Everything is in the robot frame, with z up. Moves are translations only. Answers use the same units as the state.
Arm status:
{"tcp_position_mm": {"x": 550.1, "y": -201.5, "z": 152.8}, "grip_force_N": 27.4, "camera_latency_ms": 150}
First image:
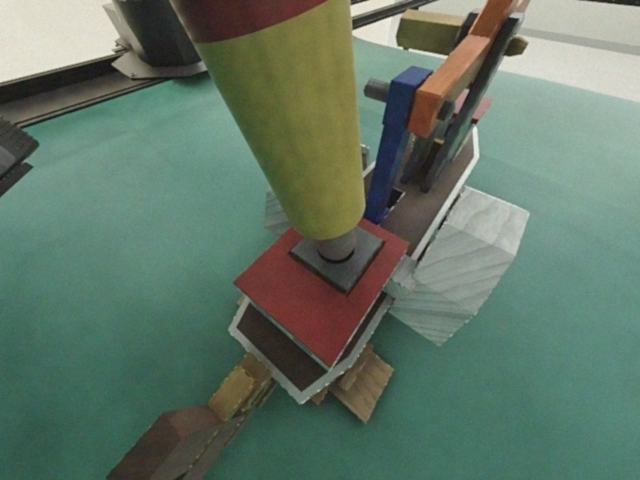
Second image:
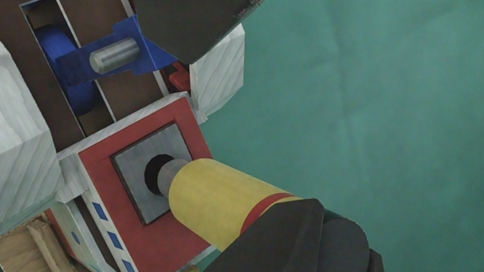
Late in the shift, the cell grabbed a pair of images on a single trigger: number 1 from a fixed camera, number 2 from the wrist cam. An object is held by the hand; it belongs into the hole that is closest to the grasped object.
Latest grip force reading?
27.4 N
